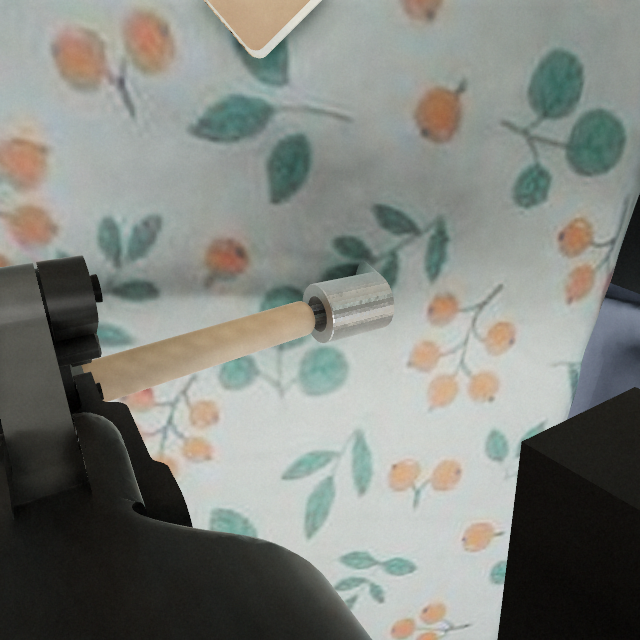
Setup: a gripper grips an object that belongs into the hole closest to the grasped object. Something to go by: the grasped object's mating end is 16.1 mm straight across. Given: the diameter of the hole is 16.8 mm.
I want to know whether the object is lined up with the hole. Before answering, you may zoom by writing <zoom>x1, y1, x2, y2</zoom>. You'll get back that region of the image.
<zoom>200, 260, 350, 410</zoom>
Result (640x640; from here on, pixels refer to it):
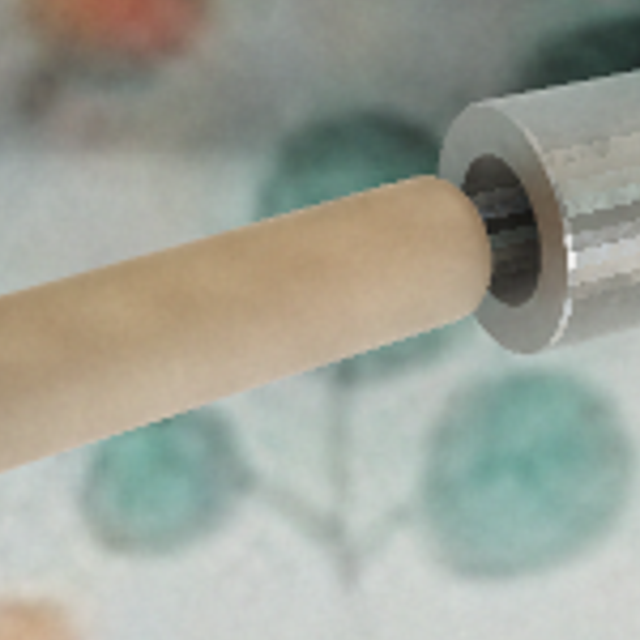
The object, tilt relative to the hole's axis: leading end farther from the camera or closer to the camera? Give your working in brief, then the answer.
If it were straight, the object would be seen about 63° from end-on
It's seen about 56° from end-on
Its rear end leans 63 - 56 = 7° closer to the camera, so its leading end points farther from the camera
=> farther
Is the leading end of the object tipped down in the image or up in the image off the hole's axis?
up
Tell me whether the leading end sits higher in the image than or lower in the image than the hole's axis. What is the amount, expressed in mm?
lower, 0.1 mm
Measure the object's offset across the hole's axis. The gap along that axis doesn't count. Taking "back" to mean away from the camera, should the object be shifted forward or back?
forward
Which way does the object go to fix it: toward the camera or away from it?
Toward the camera, 3.9 mm.
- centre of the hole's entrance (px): x=499, y=230
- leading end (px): x=467, y=239
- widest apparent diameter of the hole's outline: 155 px
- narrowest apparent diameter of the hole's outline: 73 px
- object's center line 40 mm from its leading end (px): x=145, y=338
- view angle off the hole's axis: 62°
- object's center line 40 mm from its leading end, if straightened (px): x=123, y=320
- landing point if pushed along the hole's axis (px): x=483, y=235
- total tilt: 7°
